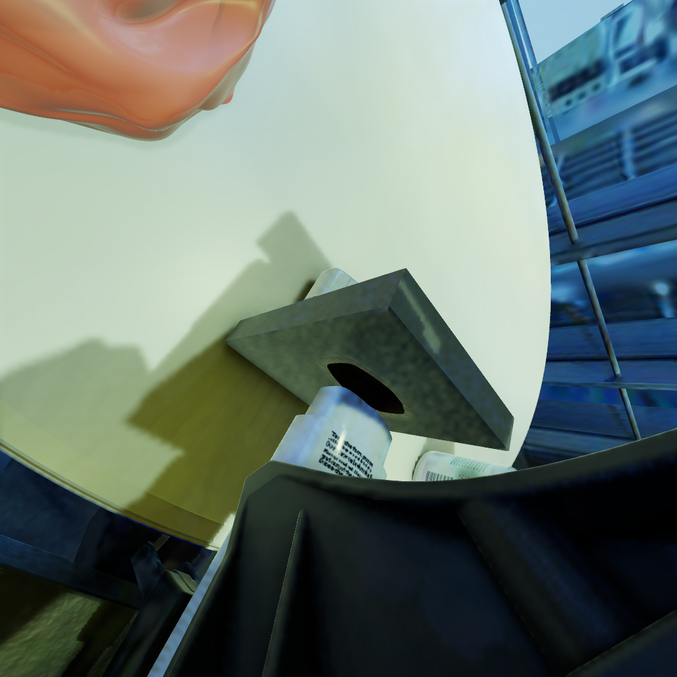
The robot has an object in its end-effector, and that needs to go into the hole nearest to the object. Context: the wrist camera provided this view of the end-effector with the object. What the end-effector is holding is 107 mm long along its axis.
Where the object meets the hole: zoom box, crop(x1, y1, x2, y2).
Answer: crop(300, 330, 450, 480)
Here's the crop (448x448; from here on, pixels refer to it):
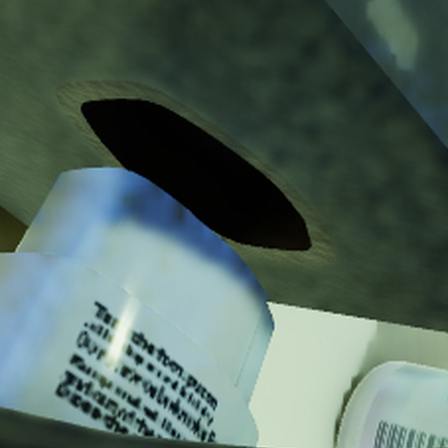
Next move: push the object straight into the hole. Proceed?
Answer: No. Swing the object's rear end 9 degrees away from the camera, pivoting on its leading end. Then slide it straight in.
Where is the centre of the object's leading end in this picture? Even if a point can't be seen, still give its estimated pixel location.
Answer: (168, 255)
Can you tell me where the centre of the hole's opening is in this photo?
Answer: (198, 179)
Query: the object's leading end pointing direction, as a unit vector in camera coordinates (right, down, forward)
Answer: [0.40, -0.70, 0.59]
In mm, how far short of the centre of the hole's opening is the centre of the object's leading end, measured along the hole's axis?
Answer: 12 mm
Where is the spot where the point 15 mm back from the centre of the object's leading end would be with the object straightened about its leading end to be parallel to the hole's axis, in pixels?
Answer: (126, 355)
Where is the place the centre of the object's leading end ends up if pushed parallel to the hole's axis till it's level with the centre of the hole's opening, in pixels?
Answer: (200, 180)
